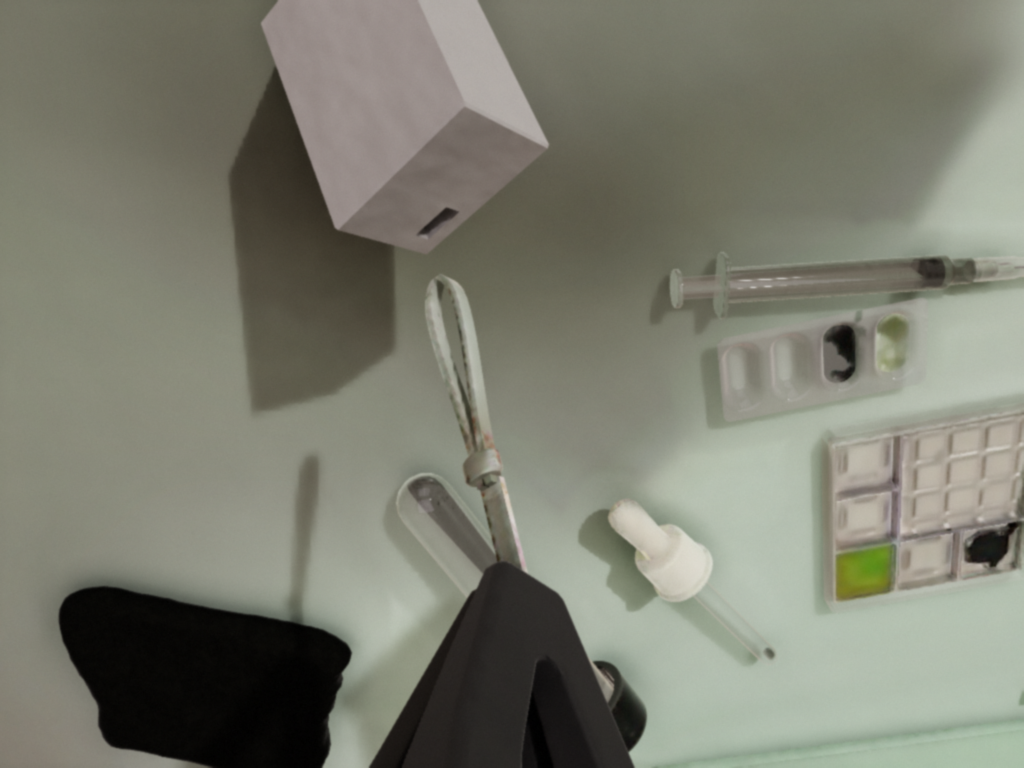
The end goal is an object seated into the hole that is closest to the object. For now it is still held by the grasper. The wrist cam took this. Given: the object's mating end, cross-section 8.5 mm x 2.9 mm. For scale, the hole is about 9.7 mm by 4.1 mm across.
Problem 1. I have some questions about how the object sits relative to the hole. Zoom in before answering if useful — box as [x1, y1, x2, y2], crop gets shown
[270, 130, 580, 440]
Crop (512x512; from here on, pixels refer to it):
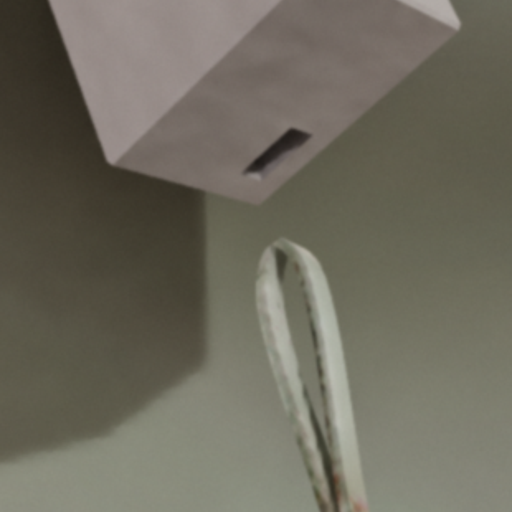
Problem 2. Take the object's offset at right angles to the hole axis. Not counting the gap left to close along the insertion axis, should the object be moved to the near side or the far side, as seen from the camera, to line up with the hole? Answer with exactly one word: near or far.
far
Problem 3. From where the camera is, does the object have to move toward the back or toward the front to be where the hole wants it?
back
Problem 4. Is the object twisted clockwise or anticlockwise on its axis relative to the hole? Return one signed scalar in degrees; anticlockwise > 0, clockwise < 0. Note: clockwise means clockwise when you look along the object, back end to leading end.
-1
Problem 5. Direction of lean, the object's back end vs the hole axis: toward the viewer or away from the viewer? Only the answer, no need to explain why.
Toward
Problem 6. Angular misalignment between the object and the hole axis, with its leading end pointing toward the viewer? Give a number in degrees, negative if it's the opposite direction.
-9
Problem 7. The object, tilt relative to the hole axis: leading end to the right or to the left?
Right
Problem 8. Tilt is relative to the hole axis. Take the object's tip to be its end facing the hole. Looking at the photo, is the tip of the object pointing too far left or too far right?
It's pointing too far right.
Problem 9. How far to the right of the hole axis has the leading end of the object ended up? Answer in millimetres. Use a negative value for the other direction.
-3.8
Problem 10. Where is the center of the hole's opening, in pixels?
(276, 154)
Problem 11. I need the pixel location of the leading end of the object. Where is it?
(280, 248)
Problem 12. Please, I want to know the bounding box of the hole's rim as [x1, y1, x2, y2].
[239, 127, 313, 180]
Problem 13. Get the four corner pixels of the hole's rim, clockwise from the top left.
(239, 174), (291, 127), (313, 135), (261, 180)
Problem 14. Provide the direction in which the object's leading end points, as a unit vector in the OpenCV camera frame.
[-0.23, -0.84, 0.49]
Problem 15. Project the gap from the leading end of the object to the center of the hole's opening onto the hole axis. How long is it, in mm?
16.1 mm
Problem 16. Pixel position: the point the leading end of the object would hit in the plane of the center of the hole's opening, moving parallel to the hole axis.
(235, 138)
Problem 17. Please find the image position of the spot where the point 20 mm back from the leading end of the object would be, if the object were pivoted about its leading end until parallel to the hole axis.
(340, 396)
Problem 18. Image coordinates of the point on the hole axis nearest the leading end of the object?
(320, 261)
